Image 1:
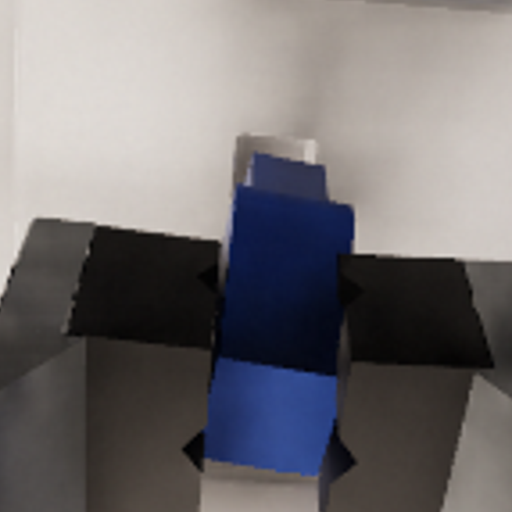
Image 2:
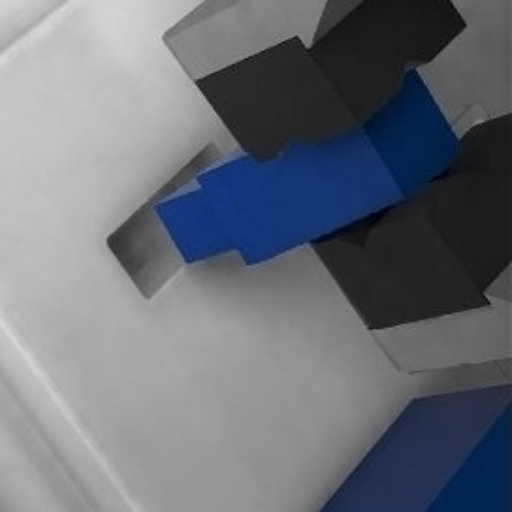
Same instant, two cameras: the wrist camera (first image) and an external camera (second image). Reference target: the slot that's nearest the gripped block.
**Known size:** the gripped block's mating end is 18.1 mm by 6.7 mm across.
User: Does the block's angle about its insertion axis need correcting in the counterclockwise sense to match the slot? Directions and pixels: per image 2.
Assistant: Yes.
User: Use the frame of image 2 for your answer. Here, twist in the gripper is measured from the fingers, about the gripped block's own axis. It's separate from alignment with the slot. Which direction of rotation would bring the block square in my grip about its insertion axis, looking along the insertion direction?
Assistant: Counterclockwise
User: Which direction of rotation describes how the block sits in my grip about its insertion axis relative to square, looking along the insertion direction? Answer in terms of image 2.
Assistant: Clockwise
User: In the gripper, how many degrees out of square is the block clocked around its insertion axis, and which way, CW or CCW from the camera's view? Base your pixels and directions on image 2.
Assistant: 6.3° CW
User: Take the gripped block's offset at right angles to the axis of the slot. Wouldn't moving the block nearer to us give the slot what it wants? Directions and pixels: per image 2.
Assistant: Yes
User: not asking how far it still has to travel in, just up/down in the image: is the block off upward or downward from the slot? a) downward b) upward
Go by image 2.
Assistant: b
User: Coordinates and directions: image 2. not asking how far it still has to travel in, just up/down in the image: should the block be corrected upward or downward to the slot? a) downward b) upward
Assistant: a
